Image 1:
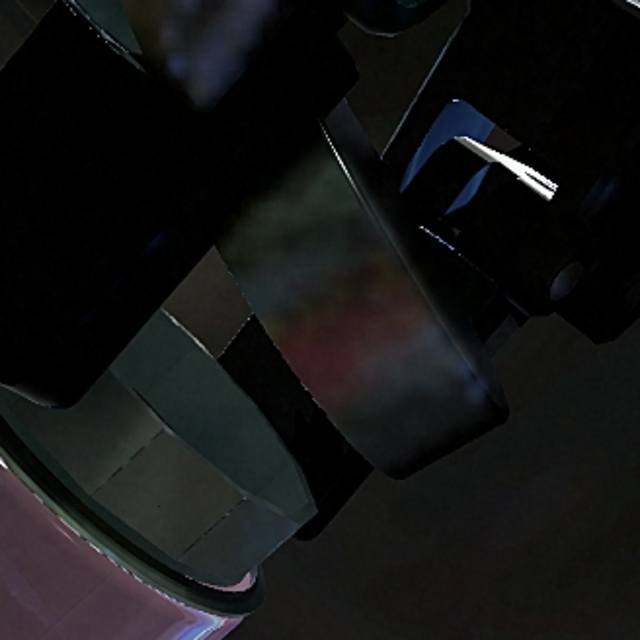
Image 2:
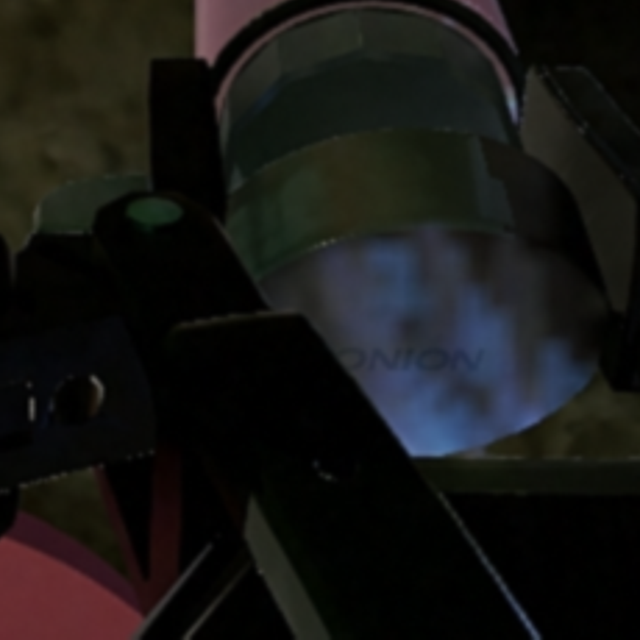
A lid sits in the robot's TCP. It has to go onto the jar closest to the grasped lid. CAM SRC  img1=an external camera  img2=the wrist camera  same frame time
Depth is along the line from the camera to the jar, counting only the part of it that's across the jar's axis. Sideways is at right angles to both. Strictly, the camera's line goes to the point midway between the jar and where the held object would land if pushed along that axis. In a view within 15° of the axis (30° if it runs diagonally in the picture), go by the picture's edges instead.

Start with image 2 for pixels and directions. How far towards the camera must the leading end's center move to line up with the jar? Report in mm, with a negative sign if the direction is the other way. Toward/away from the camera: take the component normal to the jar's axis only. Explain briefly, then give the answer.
Image 2: leading end at (386, 257), jar at (372, 178)
Image 1: leading end at (289, 285), jar at (184, 379)
Let g be the gap along the axis, d the offset away from image 2's camera, and s the offset to the right in image 2
s ≈ 0.0 mm
In image 2 it looks 8.9 mm out along the axis: 0.63 g + 0.78 d = 8.9
In image 1 it looks 13.6 mm out along the axis: 0.98 g - 0.07 d + 0.21 s = 13.6
Solving: g = 13.9 mm, d = 0.2 mm
So: 0.2

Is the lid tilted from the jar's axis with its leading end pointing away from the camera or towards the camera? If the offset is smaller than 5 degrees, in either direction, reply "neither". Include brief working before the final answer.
If it were straight, the lid would be seen about 42° from end-on
It's seen about 54° from end-on
Its rear end leans 54 - 42 = 12° away from the camera, so its leading end points towards the camera
So: Towards
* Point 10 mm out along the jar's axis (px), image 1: (259, 311)
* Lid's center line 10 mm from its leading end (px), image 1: (378, 233)
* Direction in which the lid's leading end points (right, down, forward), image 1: [-0.87, 0.48, 0.12]
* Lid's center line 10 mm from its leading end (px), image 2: (401, 334)
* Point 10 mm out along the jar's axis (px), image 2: (382, 233)
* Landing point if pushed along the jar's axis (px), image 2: (372, 179)
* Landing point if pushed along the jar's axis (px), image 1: (185, 380)

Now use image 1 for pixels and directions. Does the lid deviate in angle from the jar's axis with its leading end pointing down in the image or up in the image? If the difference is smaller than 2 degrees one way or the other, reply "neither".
Up

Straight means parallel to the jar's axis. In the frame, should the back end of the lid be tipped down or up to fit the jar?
up
